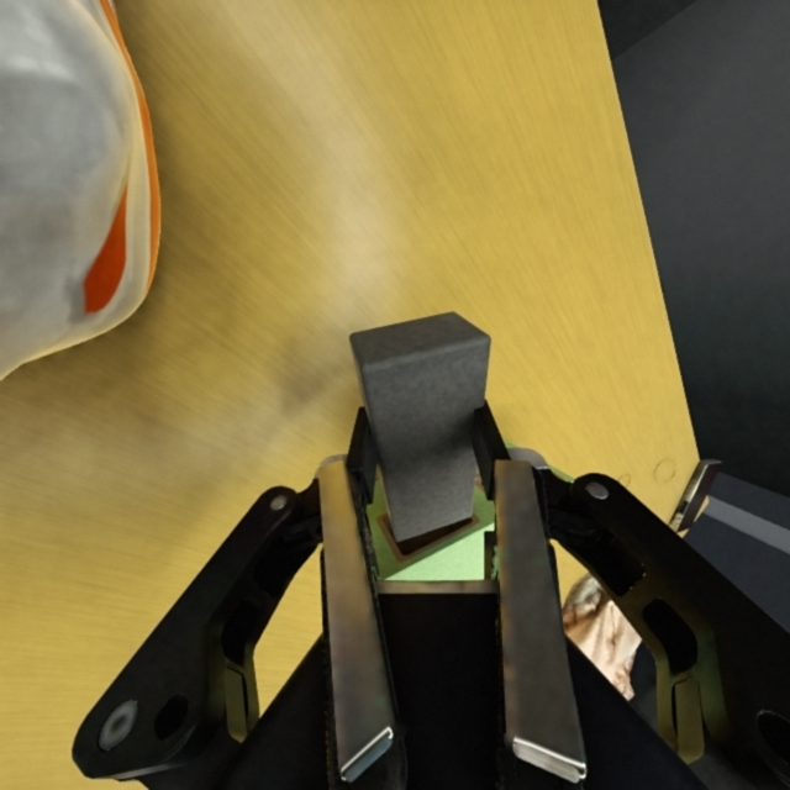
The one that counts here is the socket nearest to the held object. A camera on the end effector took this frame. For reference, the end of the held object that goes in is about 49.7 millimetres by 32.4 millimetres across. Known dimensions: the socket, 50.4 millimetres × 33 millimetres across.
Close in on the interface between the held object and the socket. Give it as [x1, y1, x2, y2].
[290, 260, 620, 590]
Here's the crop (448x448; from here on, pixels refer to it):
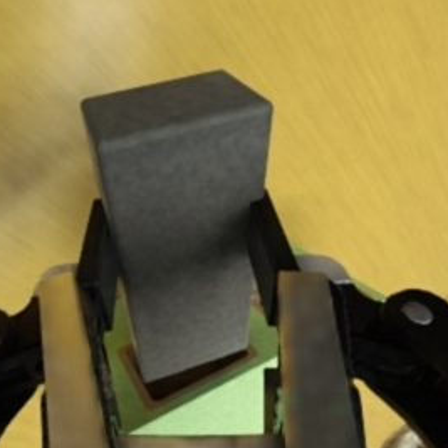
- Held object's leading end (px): [185, 335]
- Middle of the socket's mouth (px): [185, 352]
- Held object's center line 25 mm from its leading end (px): [182, 303]
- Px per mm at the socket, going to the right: 2.1
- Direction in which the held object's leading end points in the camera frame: [0.11, 0.80, 0.58]
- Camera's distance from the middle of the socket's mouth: 19.7 cm
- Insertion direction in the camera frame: [0.11, 0.93, 0.36]
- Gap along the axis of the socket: 7.5 mm
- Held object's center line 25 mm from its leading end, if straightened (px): [181, 292]
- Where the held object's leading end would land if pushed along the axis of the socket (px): [186, 348]
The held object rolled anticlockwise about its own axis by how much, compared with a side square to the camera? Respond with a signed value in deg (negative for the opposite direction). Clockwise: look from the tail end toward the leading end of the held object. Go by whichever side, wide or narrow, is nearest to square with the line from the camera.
16
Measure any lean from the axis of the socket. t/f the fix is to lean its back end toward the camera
false
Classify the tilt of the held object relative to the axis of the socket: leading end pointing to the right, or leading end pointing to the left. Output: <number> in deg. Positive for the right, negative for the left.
0
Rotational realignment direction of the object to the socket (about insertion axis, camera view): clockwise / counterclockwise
counterclockwise
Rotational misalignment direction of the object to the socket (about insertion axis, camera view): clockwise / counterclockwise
clockwise
